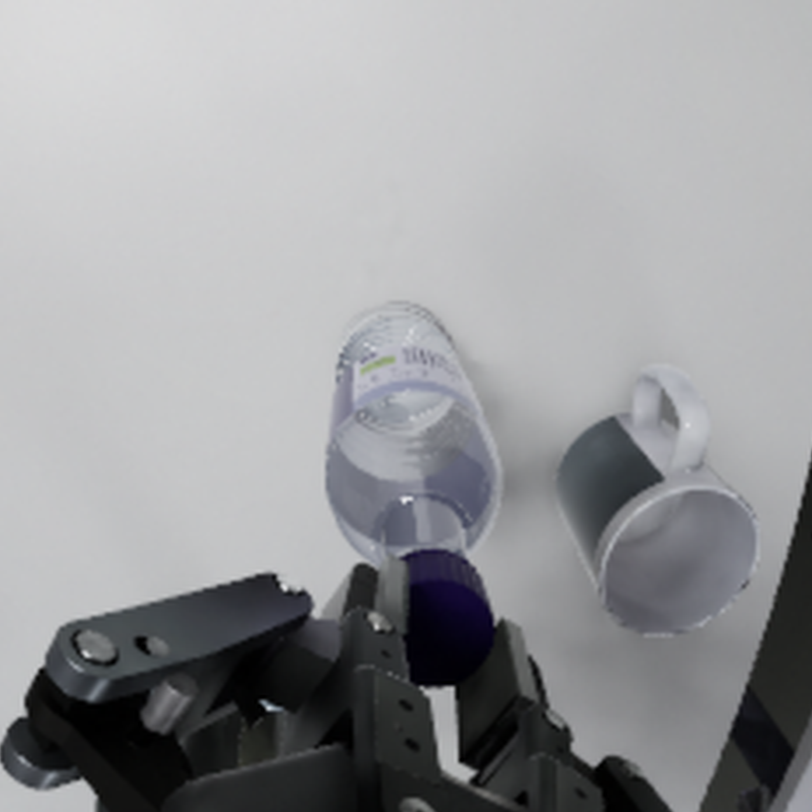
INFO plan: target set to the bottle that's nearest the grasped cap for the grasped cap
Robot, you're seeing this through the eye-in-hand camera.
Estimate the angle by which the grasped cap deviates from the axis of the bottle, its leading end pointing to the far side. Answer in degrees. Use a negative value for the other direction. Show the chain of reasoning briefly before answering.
If it were straight, the grasped cap would be seen about 35° from end-on
It's seen about 22° from end-on
Its tail end leans 35 - 22 = 13° to the near side, so its leading end points to the far side
Answer: 13
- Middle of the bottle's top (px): (422, 537)
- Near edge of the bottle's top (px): (415, 492)
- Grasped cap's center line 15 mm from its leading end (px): (432, 620)
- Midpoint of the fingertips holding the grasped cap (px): (430, 623)
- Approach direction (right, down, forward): [0.01, -0.29, 0.96]
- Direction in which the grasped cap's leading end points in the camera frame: [0.05, -0.07, 1.00]
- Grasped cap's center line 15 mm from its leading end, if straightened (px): (434, 632)
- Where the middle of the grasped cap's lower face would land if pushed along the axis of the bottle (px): (421, 536)
